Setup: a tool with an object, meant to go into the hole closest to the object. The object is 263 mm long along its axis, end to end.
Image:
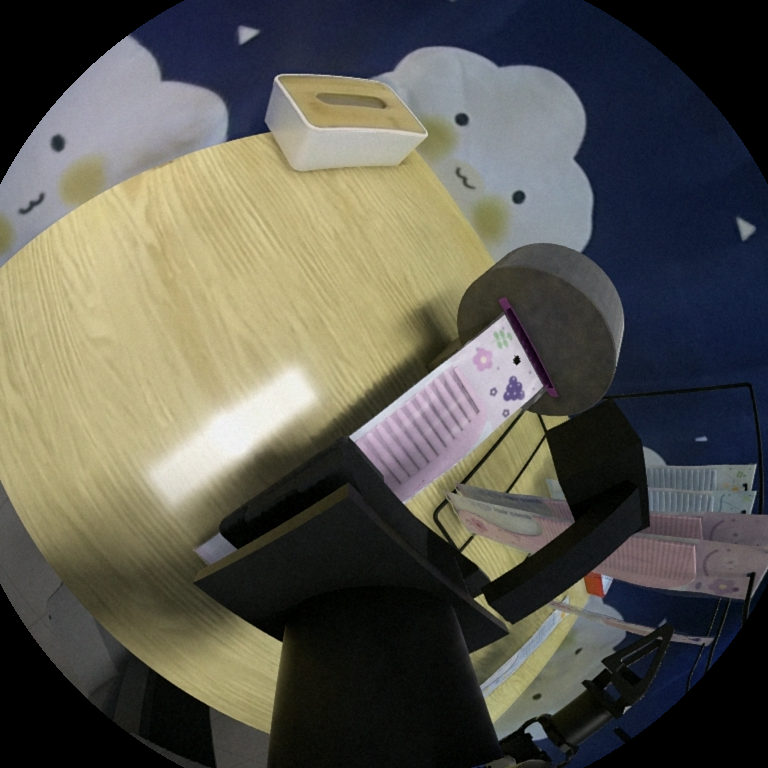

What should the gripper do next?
Swing the object's rear end 11° to the right and 17° toward the viewer, pivoting on its leading end. Move the object 1.5 mm to the right. Then guide it straight in.
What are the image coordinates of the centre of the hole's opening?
[530, 350]
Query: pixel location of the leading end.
[527, 351]
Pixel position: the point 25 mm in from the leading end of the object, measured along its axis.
[503, 374]
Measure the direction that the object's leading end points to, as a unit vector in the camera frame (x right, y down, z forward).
[0.78, -0.61, 0.10]
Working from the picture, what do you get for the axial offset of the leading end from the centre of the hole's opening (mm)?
3.5
